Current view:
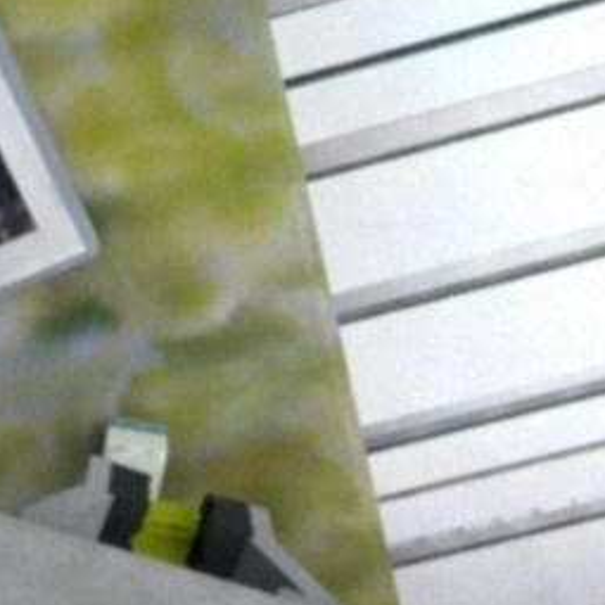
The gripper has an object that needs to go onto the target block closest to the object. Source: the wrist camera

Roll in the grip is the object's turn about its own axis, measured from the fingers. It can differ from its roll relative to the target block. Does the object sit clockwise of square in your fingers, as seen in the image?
No

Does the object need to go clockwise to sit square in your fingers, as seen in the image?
Yes

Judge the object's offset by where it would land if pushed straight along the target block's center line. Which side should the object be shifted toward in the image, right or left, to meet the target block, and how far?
Left, 7.9 mm

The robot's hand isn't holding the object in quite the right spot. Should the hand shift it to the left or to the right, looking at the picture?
It should shift it to the left.
